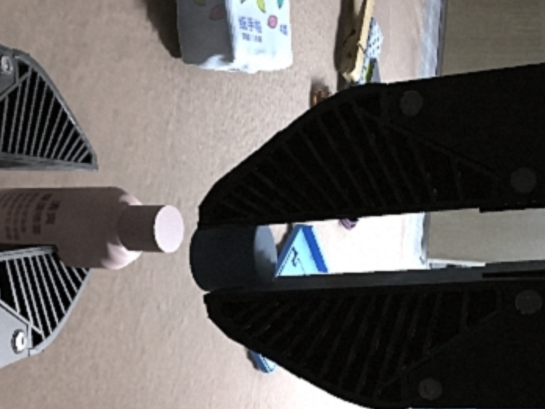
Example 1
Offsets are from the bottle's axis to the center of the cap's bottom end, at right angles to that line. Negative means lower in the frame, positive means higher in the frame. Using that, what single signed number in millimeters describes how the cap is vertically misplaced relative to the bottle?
-6.7 mm
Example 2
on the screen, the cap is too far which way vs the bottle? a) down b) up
a
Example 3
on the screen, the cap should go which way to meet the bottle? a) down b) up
b
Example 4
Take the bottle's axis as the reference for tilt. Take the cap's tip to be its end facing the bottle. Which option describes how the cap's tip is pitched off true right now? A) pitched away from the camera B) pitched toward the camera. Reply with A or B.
B
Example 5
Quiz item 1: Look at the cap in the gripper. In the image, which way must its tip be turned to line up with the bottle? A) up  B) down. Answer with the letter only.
A
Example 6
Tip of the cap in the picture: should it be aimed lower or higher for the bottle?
higher
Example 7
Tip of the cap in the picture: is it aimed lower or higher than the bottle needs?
lower
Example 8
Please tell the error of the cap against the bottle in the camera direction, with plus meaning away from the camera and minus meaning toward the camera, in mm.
-6.3 mm
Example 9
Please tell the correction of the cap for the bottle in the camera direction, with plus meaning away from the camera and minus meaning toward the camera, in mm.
+6.3 mm
